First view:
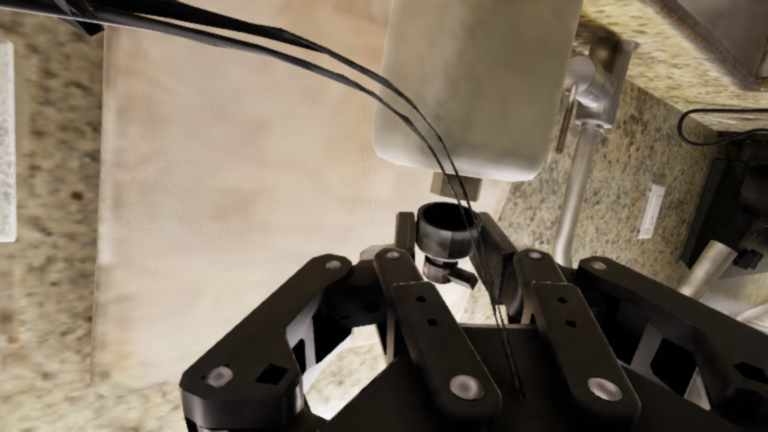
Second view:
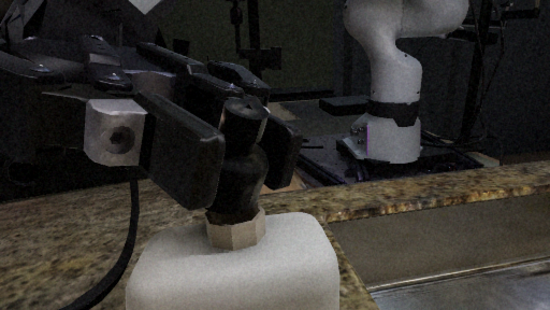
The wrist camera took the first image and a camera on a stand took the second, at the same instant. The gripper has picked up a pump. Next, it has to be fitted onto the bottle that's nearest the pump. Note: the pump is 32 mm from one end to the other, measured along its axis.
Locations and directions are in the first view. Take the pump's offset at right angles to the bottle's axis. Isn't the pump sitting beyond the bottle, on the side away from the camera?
No
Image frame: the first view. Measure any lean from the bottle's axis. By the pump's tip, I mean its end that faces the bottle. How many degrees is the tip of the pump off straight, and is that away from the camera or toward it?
22.7°, toward the camera
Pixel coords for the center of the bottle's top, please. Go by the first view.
(454, 196)
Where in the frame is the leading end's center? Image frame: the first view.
(449, 214)
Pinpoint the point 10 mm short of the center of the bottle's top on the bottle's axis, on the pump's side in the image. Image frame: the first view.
(448, 220)
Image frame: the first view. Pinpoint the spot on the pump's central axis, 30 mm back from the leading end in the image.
(438, 273)
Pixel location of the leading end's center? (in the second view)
(223, 190)
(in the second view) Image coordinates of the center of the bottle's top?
(234, 211)
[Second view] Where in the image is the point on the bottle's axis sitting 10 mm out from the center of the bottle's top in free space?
(232, 184)
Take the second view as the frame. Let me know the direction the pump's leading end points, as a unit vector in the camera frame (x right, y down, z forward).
[-0.30, 0.82, 0.48]
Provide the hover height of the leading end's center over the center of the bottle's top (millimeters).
7.0 mm
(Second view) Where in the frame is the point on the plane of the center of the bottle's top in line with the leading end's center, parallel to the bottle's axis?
(225, 209)
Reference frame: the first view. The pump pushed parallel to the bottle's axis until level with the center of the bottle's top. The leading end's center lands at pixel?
(453, 197)
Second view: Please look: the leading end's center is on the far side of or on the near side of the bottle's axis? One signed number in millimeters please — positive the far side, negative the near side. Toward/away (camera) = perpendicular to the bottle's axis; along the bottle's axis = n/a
2.3
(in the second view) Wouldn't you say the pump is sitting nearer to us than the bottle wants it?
No
